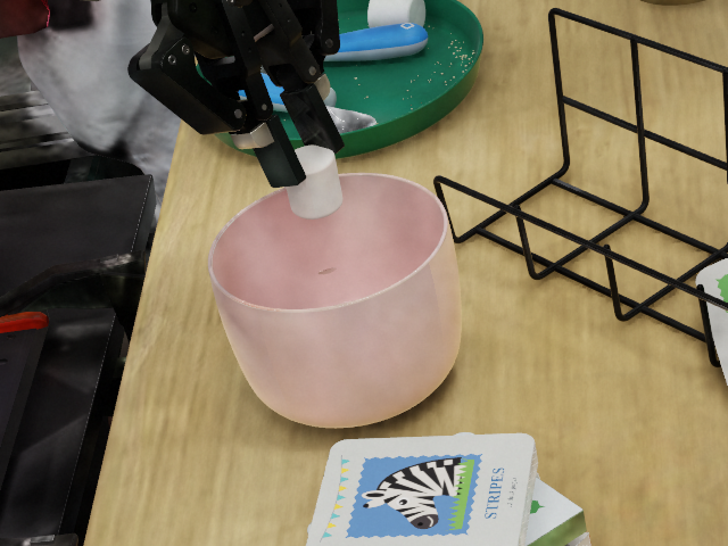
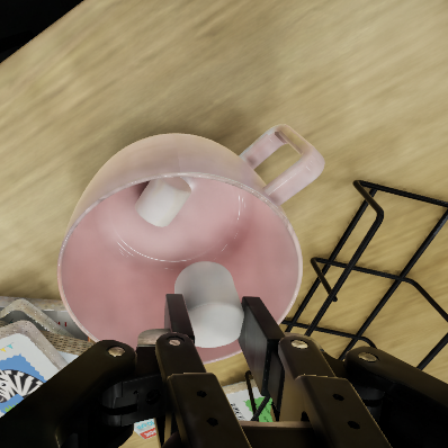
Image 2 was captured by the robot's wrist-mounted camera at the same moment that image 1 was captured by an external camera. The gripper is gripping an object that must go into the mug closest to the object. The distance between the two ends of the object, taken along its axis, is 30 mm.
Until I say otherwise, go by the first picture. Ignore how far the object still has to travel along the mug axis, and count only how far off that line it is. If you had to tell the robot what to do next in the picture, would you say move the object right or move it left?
I'd say move it right.
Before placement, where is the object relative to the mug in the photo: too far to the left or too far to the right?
It's too far to the left.
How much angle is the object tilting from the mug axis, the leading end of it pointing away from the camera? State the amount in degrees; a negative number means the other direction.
-1
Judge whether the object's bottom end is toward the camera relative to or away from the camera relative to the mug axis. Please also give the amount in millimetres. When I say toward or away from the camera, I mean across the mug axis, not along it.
away, 15.4 mm
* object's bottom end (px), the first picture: [317, 207]
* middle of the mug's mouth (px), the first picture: [328, 246]
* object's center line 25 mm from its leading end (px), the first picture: [309, 165]
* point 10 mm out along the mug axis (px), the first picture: [325, 229]
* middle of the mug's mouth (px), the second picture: [178, 280]
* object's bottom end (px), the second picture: [202, 281]
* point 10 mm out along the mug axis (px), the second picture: [179, 293]
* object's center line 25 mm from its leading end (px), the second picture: [210, 319]
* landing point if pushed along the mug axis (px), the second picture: [199, 263]
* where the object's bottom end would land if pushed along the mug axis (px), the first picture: [322, 231]
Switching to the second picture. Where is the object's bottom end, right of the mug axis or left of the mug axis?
right
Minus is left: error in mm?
12.0 mm
